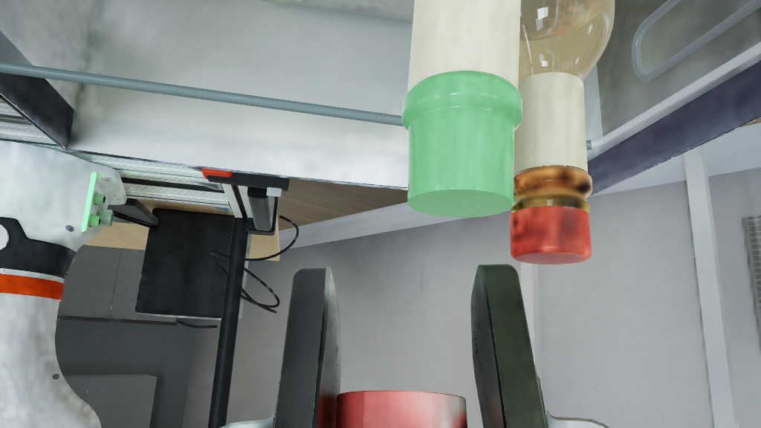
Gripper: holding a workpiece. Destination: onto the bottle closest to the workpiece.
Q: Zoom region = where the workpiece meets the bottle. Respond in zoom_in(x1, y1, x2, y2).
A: zoom_in(230, 78, 580, 428)
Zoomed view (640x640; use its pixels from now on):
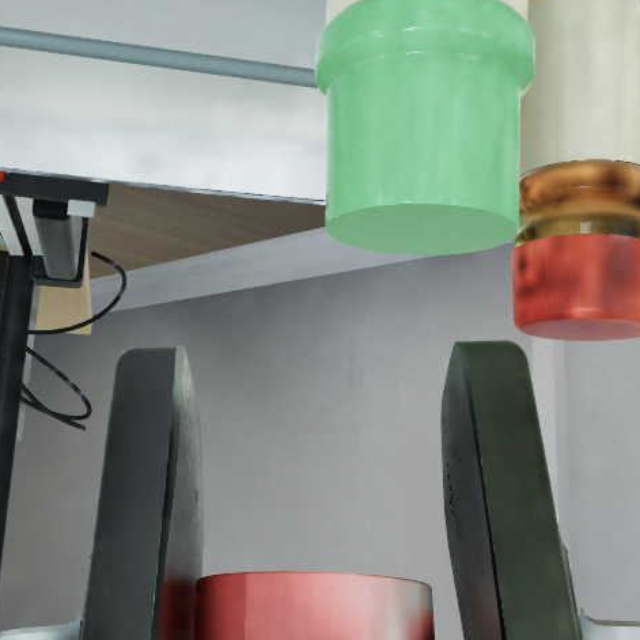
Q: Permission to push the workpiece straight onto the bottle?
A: Not yet. Swing the workpiece's tail end 2 degrees left and 11 degrees away from the camera, pivoting on its leading end. Move the workpiece 10.6 mm right and 2.0 mm toward the camera. Then slide it straight on.
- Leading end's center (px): (313, 584)
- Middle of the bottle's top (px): (420, 232)
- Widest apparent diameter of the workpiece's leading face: 235 px
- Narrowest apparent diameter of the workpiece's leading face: 24 px
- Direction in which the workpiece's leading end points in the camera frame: [0.03, -0.90, 0.43]
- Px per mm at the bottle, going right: 9.1
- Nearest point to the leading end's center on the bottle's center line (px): (417, 592)
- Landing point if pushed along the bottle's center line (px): (325, 235)
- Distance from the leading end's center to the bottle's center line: 10.8 mm
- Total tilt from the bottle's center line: 11 degrees
